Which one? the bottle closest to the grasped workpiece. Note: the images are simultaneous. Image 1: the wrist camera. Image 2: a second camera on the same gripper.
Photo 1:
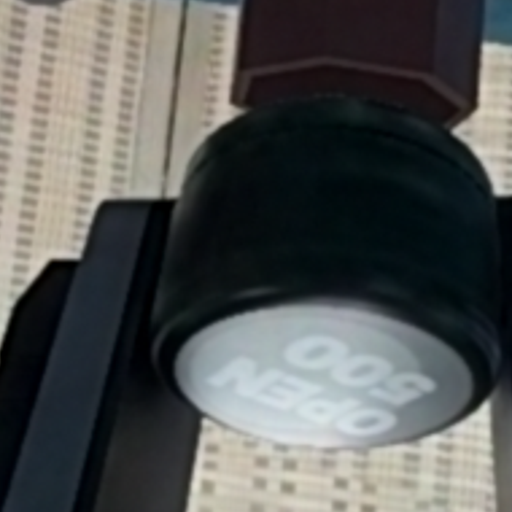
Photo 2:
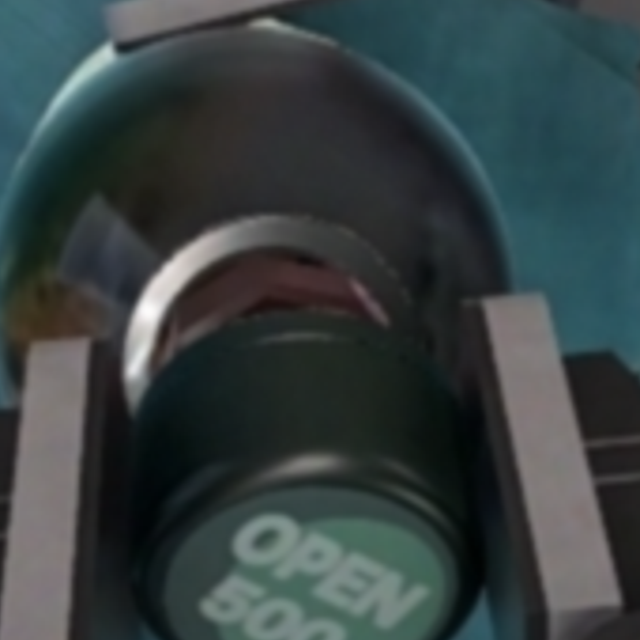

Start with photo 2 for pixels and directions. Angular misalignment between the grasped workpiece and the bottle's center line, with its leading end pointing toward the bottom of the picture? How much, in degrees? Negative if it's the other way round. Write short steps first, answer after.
Leading end at (297, 439)
10 mm back along its center line: (303, 517)
If it were straight, that would be at (306, 468)
The difference has a component of 52.6 px toward the bottom of the picture
At about 11.4 px/mm, that's 52.6 / 11.4 = 4.6 mm
Its tail end leans asin(4.6 / 10) = 27° that way, so its leading end points toward the top of the picture
Answer: -27
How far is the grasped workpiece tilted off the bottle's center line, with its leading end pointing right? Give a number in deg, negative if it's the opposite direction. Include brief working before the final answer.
Leading end at (297, 439)
10 mm back along its center line: (303, 517)
If it were straight, that would be at (306, 468)
The difference has a component of 1.7 px left
At about 11.77 px/mm, that's 1.7 / 11.77 = 0.1 mm
Its tail end leans asin(0.1 / 10) = 1° that way, so its leading end points right
Answer: 1
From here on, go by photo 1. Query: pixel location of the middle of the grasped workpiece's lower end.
(338, 209)
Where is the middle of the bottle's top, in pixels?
(350, 107)
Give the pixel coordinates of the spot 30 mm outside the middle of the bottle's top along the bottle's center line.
(325, 418)
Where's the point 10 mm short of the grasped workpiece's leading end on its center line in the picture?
(332, 296)
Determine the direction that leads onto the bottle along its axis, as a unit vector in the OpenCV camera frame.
[0.08, -0.99, 0.13]
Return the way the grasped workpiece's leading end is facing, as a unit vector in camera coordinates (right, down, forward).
[0.05, -0.82, 0.57]
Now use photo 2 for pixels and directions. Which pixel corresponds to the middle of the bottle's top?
(285, 409)
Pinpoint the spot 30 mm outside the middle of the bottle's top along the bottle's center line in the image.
(312, 499)
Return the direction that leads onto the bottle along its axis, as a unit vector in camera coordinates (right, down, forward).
[-0.04, -0.26, 0.96]
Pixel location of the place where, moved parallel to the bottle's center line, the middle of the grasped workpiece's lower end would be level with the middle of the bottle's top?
(289, 411)
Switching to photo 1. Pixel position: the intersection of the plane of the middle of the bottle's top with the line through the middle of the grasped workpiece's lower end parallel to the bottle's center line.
(347, 105)
